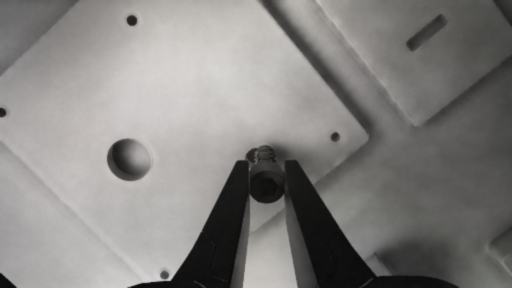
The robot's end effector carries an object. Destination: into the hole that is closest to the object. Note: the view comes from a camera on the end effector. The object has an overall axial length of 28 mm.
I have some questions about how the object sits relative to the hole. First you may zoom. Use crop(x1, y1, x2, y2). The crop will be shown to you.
crop(210, 110, 310, 210)
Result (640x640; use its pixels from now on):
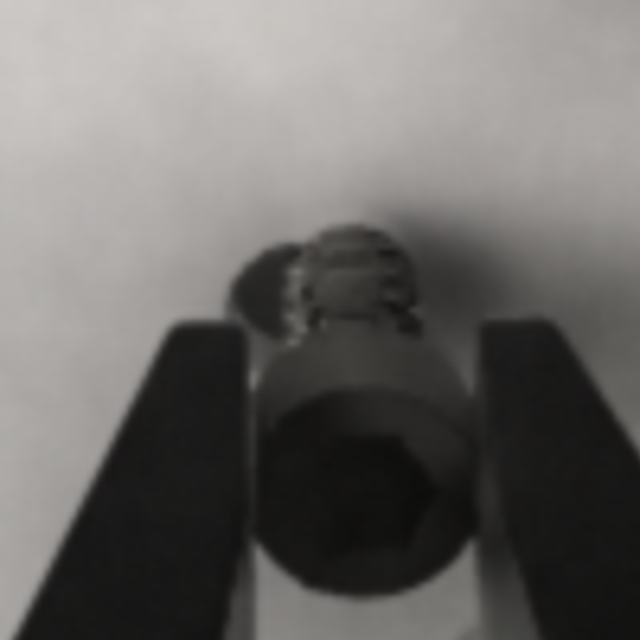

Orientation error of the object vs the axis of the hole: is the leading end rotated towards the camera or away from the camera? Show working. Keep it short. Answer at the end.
Leading end at [348, 283]
20 mm back along its center line: [359, 426]
If it were straight, that would be at [359, 382]
The difference has a component of 44.3 px away from the camera
At about 17.49 px/mm, that's 44.3 / 17.49 = 2.5 mm
Its rear end leans asin(2.5 / 20) = 7° that way, so its leading end points towards the camera
Answer: towards

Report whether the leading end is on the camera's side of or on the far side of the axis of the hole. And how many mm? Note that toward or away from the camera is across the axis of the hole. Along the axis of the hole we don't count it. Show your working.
Leading end at [348, 283], hole at [299, 315]
Gap along the axis ≈ 2.0 mm
Pushed straight in, it lands at [347, 275]
Its miss has a component of 36.8 px towards the camera
Scale that way ≈ 15.72 px/mm
Offset = 36.8 / 15.72 = 2.3 mm
Answer: 2.3 mm to the camera's side

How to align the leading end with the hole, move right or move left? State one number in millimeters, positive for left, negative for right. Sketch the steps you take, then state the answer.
Leading end at [348, 283], hole at [299, 315]
Gap along the axis ≈ 2.0 mm
Pushed straight in, it lands at [347, 275]
Its miss has a component of 51.1 px right
Scale that way ≈ 16.34 px/mm
Offset = 51.1 / 16.34 = 3.1 mm
Answer: 3.1

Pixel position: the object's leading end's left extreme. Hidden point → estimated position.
[280, 289]

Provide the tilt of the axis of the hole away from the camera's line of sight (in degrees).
16

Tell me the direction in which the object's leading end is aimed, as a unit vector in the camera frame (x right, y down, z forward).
[-0.02, -0.37, 0.93]

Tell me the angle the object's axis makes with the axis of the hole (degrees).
7
